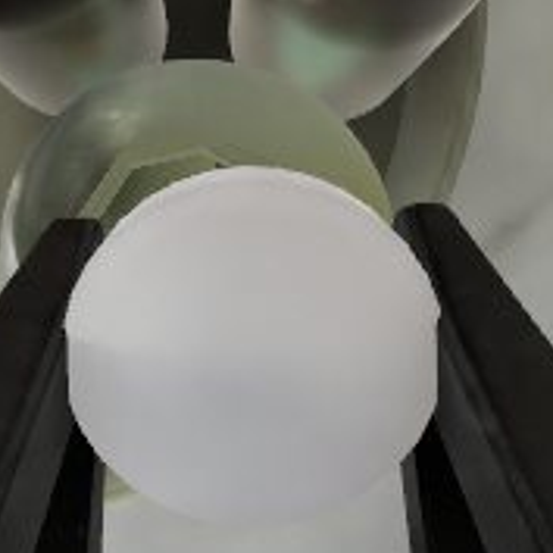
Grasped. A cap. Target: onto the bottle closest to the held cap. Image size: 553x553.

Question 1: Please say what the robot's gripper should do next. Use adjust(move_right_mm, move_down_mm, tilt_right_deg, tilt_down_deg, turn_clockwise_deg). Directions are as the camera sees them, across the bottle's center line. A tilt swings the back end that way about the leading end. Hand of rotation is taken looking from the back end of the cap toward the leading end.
adjust(-6.6, -8.6, 1, -11, 0)
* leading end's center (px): [252, 329]
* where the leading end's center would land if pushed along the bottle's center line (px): [244, 315]
